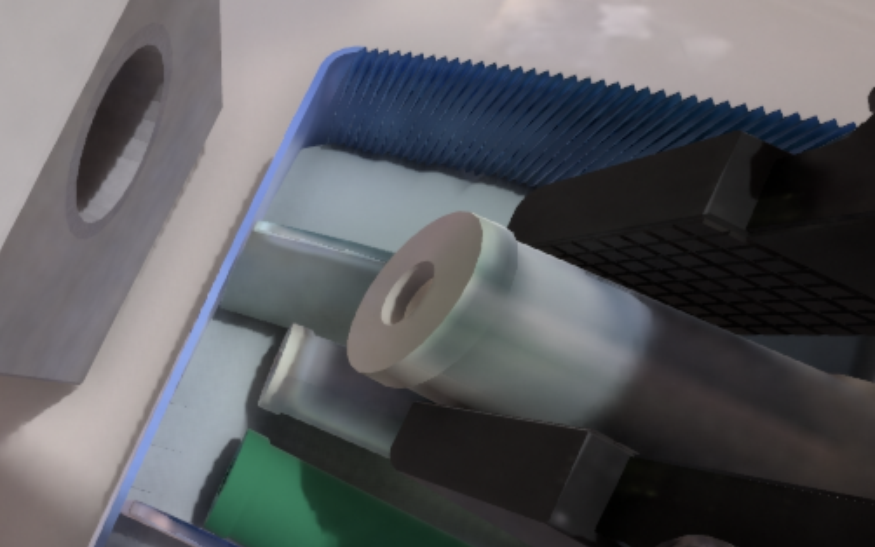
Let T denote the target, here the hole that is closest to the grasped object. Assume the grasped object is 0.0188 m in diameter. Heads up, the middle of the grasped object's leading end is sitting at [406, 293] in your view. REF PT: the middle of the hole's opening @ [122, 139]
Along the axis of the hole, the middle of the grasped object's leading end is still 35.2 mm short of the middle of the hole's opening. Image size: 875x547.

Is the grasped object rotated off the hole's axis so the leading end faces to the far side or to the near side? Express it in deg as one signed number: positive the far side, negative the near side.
-13
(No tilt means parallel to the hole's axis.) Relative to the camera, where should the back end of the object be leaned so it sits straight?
Toward the camera
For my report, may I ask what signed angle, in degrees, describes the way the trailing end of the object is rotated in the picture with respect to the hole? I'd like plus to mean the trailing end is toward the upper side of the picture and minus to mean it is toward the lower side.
-6°
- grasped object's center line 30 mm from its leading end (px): [743, 449]
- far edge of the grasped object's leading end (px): [376, 276]
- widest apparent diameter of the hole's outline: 190 px
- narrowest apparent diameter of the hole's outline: 61 px
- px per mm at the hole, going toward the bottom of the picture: 7.9
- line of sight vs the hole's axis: 71 deg
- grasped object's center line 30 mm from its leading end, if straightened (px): [841, 453]
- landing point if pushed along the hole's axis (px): [103, 181]
